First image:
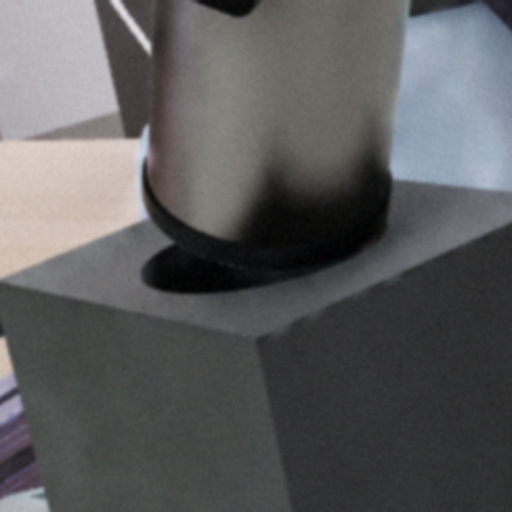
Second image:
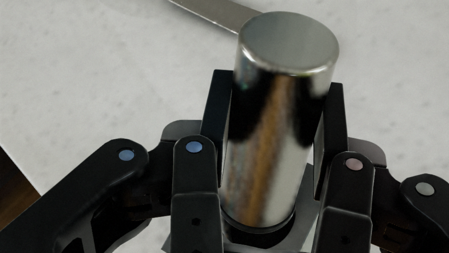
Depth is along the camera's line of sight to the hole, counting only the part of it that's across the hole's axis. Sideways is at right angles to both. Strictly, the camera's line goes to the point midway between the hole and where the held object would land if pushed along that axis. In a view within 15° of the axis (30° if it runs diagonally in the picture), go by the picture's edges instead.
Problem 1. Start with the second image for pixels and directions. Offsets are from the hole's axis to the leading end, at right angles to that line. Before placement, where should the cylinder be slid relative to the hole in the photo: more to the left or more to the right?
It should be slid more to the left.

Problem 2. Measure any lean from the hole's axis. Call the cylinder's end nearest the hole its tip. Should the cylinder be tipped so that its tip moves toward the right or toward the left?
Its tip should move toward the right.

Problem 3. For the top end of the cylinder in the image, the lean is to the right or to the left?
right

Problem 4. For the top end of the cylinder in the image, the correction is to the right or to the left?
left

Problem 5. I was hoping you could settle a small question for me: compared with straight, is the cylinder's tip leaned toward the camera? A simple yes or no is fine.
Yes

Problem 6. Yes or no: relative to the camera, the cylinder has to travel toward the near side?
Yes
